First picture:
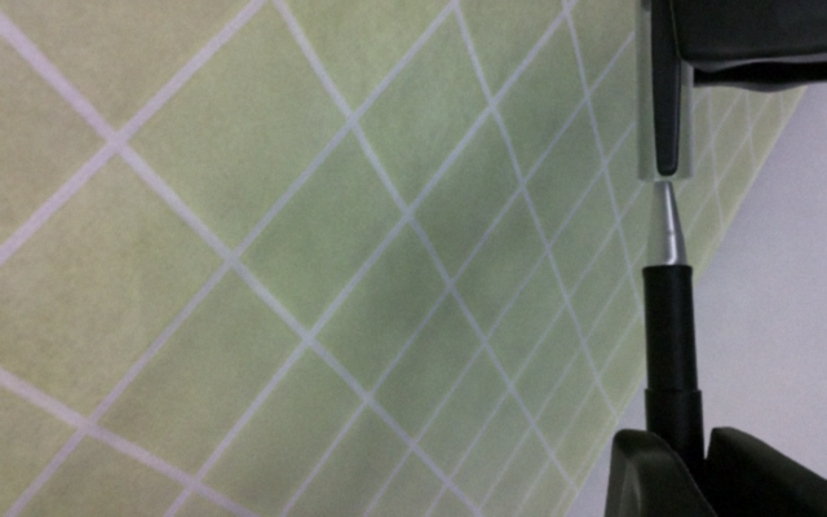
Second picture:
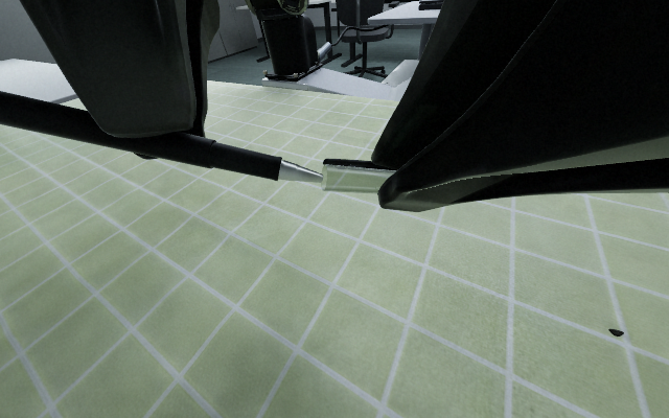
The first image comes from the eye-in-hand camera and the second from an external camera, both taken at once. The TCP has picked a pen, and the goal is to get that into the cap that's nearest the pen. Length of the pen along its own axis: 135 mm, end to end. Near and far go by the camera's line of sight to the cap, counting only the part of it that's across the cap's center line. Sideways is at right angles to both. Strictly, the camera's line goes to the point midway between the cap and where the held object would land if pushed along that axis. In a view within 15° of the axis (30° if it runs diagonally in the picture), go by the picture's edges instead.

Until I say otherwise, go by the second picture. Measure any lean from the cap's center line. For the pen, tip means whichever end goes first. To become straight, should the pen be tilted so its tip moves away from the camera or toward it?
It should be tilted so its tip moves away from the camera.
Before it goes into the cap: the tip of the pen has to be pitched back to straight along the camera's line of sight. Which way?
Away from the lens
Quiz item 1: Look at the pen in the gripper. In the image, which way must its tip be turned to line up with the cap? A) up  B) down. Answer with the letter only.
A
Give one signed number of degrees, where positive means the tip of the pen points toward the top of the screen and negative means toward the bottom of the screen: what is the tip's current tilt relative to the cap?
-8
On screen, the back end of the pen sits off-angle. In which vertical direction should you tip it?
Down
